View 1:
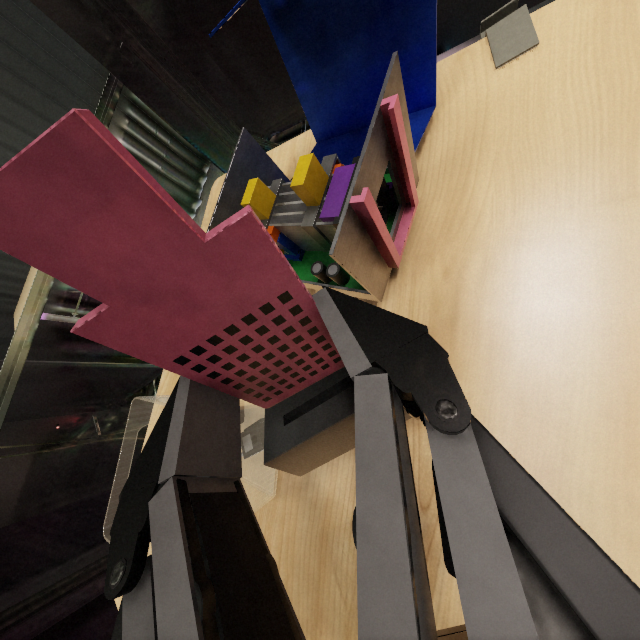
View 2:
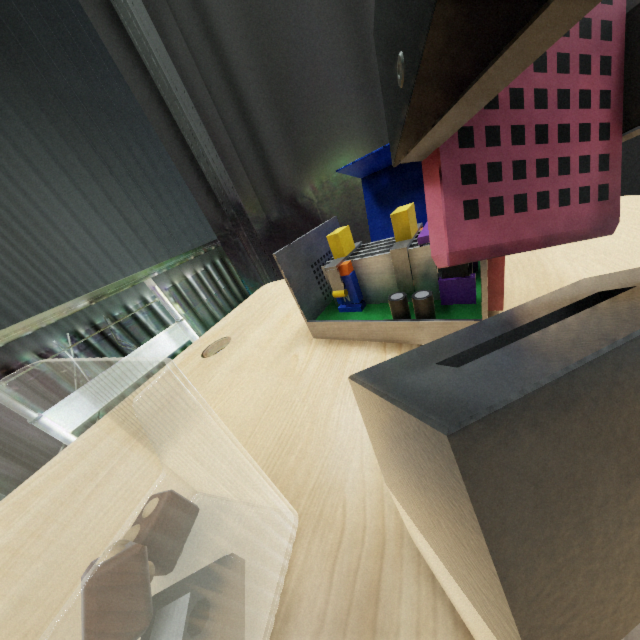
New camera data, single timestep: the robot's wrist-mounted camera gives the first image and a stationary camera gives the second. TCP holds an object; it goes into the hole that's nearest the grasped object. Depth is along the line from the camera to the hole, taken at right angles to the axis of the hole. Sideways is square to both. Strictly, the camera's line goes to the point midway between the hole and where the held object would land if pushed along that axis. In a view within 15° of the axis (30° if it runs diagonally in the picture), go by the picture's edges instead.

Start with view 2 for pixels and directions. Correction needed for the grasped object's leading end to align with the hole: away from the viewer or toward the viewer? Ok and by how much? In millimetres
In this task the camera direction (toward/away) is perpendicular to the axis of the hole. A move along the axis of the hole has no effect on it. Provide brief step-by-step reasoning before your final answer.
View 2: leading end at [532, 250], hole at [540, 323]
View 1: leading end at [309, 382], hole at [320, 398]
Let g be the gap along the axis, d the offset away from view 2's camera, and s the offset to the right in view 2
s ≈ 3.4 mm
In view 2 it looks 18.2 mm out along the axis: 0.97 g + 0.23 d - 0.01 s = 18.2
In view 1 it looks -3.5 mm across the axis (down is positive): -1.0 d - 0.01 s = -3.5
Solving: g = 18.0 mm, d = 3.5 mm
=> 3.5 mm toward
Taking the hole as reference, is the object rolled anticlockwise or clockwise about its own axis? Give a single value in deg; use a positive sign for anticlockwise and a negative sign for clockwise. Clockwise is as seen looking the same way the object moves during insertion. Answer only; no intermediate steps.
1
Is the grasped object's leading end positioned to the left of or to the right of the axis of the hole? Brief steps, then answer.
Leading end at [532, 250], hole at [540, 323]
Gap along the axis ≈ 17.9 mm
Pushed straight in, it lands at [557, 316]
Its miss has a component of 19.1 px to the right
Scale that way ≈ 5.69 px/mm
Offset = 19.1 / 5.69 = 3.4 mm
=> right
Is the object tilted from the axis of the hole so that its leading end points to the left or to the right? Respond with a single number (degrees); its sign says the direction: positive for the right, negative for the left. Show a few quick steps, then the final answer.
Leading end at [532, 250]
30 mm back along its center line: [528, 118]
If it were straight, that would be at [490, 140]
The difference has a component of 44.4 px to the right
At about 6.32 px/mm, that's 44.4 / 6.32 = 7.0 mm
Its back end leans asin(7.0 / 30) = 13° that way, so its leading end points to the left
=> -13
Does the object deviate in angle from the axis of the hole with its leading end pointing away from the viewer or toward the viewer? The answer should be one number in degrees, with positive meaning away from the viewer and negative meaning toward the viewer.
1
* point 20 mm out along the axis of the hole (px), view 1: [300, 384]
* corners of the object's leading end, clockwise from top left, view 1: [268, 402], [351, 355], [354, 361], [269, 409]
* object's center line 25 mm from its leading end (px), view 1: [286, 365]
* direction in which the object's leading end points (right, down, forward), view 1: [0.41, 0.55, 0.73]
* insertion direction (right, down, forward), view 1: [0.56, 0.62, 0.56]
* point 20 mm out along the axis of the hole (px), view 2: [511, 248]
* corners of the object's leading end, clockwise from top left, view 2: [435, 269], [593, 238], [616, 234], [450, 266]
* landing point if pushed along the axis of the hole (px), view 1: [327, 395]
